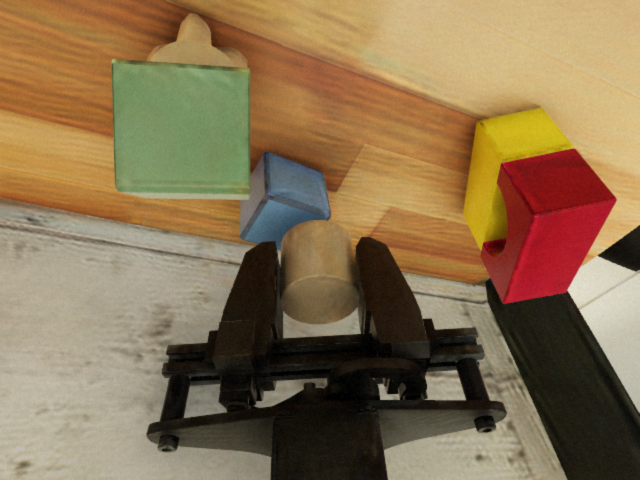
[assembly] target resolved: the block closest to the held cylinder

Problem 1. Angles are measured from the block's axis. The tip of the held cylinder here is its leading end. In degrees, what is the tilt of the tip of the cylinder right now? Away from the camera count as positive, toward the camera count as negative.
+5°
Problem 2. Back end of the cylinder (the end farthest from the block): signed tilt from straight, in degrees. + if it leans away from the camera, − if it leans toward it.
-5°
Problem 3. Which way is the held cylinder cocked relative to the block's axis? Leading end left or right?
Right
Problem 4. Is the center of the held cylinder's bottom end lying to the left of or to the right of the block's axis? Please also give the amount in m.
Right, 0.0122 m
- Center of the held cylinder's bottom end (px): x=316, y=245
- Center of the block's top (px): x=285, y=228
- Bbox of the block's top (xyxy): [239, 194, 332, 256]
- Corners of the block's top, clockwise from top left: x=266, y=194, x=332, y=215, x=301, y=256, x=239, y=241
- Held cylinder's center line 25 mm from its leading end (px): x=319, y=293
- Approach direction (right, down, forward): [-0.12, -0.75, 0.65]
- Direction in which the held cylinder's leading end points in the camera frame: [-0.05, -0.70, 0.71]
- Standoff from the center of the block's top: 0.0099 m
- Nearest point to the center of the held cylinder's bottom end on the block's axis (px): x=286, y=246
